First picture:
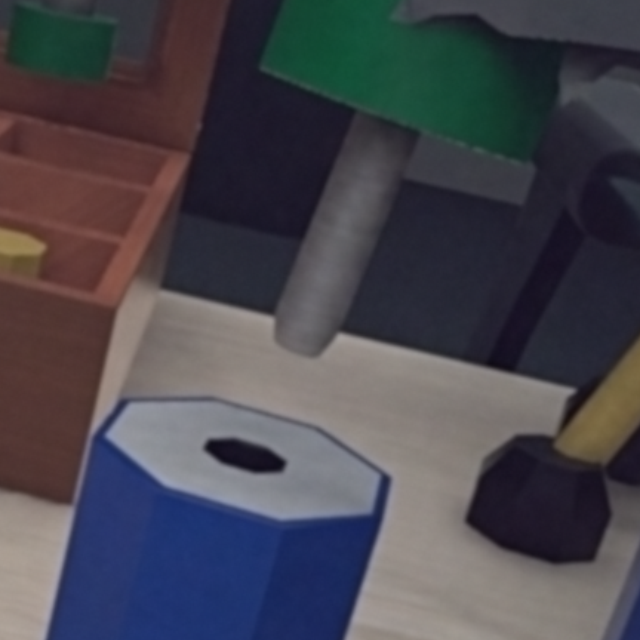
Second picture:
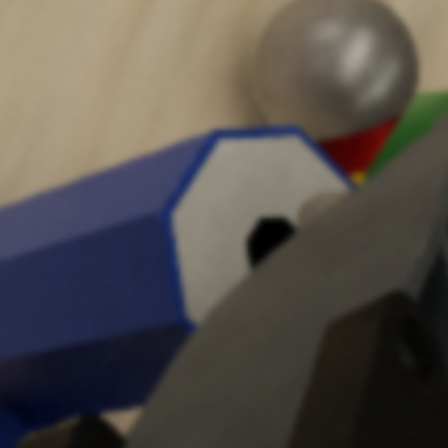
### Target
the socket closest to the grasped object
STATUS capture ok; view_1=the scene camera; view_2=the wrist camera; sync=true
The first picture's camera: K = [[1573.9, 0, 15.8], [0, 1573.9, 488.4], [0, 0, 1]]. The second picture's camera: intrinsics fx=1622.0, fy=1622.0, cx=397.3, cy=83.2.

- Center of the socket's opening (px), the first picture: x=245, y=455
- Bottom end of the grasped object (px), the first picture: x=295, y=349
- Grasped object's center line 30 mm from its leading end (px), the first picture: x=399, y=97
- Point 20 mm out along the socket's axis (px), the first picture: x=287, y=302
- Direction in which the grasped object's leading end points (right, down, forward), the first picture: [-0.32, 0.89, 0.32]
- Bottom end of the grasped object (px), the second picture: x=312, y=220
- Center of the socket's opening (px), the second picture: x=277, y=253
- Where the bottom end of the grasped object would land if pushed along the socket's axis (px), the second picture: x=238, y=240
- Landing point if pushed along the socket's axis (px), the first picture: x=259, y=478
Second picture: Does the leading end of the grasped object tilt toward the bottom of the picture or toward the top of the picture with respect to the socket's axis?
Up
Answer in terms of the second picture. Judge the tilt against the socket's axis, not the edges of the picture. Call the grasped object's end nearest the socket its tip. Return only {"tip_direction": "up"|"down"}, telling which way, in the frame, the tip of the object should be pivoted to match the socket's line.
{"tip_direction": "down"}
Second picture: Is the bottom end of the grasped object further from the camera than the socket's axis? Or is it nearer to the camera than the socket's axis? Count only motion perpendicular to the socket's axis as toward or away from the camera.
Nearer
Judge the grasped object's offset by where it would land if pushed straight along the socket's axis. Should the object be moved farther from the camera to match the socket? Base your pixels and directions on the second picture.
Yes
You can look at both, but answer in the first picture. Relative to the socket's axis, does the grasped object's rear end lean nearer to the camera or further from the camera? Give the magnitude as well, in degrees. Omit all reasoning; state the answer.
Further, 6°
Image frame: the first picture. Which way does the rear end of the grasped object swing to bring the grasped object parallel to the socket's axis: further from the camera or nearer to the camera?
Nearer
